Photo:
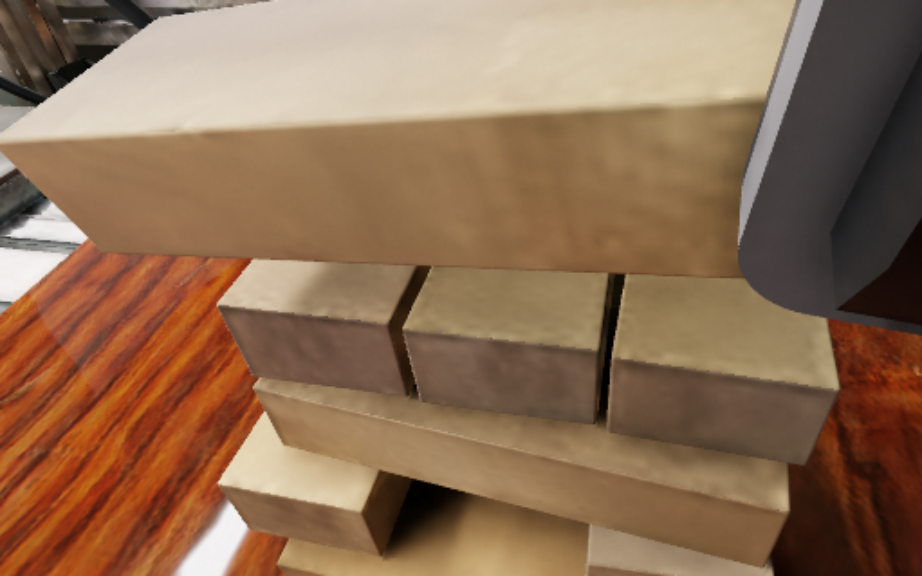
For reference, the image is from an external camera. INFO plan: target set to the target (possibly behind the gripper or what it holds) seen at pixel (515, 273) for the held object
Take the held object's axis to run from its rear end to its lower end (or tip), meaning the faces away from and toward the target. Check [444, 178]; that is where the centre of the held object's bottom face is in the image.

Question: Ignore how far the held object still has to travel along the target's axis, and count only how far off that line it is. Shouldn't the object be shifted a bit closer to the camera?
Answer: No
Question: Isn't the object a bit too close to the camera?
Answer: Yes
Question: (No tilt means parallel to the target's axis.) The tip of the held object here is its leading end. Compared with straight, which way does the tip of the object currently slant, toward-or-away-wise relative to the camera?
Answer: Away from the camera
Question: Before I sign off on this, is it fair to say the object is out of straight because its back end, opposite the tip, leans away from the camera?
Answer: No
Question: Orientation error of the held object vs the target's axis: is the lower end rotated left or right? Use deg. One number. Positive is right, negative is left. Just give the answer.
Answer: +11.1
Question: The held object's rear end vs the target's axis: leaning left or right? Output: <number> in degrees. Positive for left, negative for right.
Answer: +11.1
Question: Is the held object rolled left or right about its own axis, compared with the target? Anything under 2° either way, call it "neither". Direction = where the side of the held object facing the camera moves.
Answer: neither
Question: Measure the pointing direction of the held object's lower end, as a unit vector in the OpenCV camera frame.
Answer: [0.23, 0.67, 0.70]
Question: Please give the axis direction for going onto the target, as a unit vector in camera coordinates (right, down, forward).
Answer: [0.05, 0.76, 0.65]
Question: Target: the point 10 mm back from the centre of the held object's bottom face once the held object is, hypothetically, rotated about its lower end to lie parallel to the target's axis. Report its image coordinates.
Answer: [429, 81]
